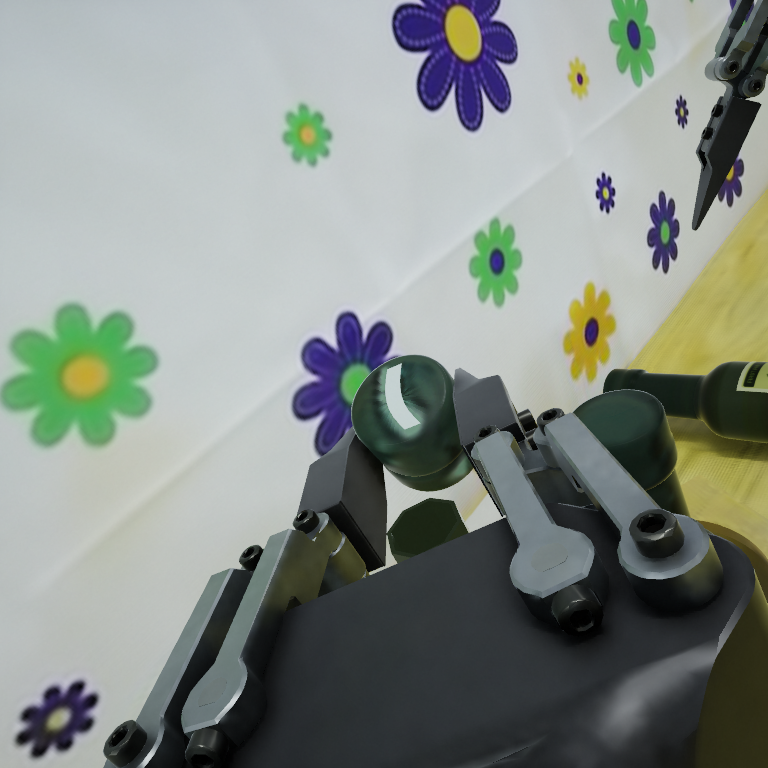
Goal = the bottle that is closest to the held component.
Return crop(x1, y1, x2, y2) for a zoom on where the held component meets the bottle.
crop(270, 230, 620, 580)
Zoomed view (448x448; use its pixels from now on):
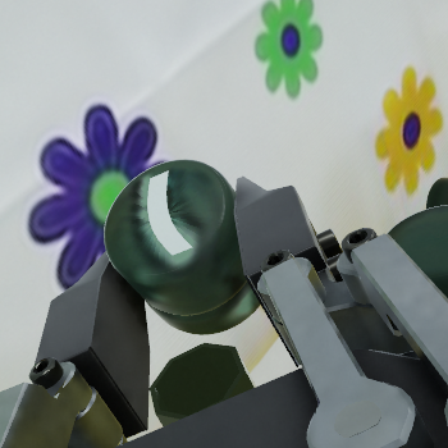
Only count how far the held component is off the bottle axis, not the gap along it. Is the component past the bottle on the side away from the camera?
Yes
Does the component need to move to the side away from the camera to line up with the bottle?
No
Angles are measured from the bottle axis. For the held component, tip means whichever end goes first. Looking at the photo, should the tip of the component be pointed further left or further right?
It should be pointed further left.
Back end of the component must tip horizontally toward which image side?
Right
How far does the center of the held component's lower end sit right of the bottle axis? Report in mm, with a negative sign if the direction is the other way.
+16.0
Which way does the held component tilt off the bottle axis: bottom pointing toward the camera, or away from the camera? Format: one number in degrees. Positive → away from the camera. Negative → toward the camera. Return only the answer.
+22
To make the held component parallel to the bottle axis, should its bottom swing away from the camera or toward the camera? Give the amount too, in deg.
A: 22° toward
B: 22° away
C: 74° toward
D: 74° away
A
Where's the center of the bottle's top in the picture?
[195, 379]
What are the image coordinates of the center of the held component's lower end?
[214, 276]
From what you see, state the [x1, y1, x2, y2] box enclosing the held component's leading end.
[156, 220, 276, 336]
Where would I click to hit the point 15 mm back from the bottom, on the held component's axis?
[189, 246]
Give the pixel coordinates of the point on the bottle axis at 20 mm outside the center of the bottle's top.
[162, 321]
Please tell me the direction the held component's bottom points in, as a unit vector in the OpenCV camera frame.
[0.44, 0.53, 0.72]
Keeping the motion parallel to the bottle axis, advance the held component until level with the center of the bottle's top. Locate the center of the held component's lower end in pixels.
[250, 346]
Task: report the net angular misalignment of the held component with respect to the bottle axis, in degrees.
23°
